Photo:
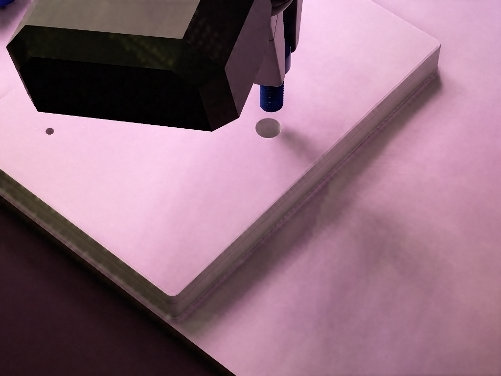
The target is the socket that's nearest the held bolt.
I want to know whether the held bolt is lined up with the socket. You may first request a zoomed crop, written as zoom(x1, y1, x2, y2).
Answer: zoom(220, 70, 320, 170)
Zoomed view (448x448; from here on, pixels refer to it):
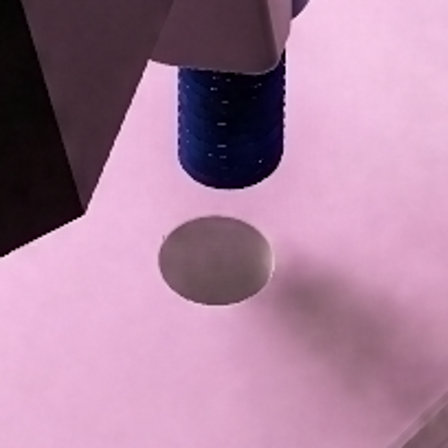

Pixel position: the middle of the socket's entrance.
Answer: (216, 259)

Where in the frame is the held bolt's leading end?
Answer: (230, 153)

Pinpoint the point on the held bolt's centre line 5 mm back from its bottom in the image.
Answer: (231, 111)

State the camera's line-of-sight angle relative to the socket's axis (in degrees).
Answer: 40°

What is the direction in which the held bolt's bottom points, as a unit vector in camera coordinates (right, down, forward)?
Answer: [0.00, 0.61, 0.79]

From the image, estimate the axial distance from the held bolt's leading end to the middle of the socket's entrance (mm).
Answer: 9 mm

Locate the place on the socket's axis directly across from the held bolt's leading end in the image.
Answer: (217, 190)

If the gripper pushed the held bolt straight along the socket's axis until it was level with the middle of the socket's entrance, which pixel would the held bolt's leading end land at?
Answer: (229, 223)

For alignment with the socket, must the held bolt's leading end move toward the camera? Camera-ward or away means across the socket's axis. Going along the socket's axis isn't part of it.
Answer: yes

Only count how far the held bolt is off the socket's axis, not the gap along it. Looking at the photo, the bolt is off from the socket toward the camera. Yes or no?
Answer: No

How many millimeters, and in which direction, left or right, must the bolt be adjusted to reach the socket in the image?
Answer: 1 mm, left

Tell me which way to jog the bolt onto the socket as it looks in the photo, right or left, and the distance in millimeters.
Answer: Left, 1 millimeter
